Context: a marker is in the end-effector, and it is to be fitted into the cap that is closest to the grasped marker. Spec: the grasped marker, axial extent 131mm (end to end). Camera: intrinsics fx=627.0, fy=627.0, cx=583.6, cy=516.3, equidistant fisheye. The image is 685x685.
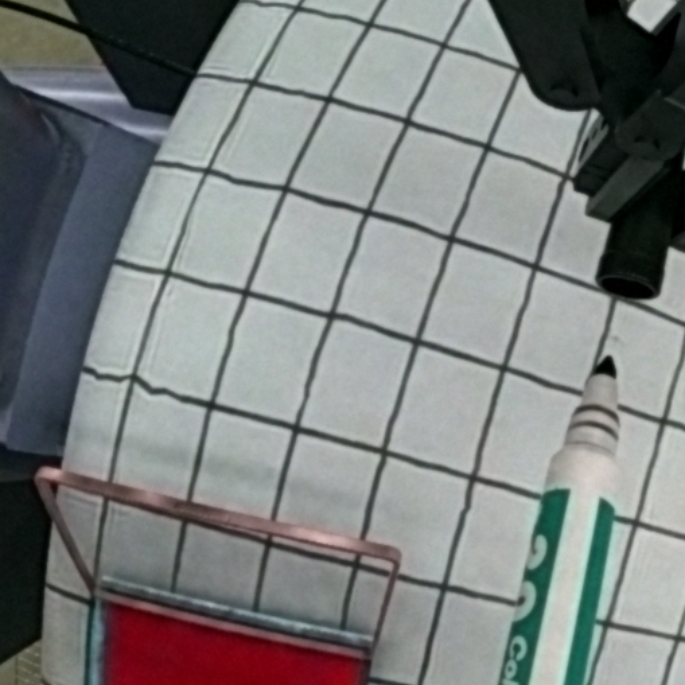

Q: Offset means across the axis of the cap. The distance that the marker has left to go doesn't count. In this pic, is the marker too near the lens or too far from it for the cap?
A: Too far
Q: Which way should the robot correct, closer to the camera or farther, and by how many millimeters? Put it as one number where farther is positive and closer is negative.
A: -7 mm
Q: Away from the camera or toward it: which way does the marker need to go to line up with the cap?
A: toward
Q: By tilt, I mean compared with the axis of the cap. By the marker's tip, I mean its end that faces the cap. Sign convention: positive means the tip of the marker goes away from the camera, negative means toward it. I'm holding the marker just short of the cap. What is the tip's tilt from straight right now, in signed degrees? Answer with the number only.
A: 24
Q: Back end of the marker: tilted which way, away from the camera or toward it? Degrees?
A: Toward the camera, 24°
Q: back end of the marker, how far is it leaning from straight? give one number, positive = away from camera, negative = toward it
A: -24°
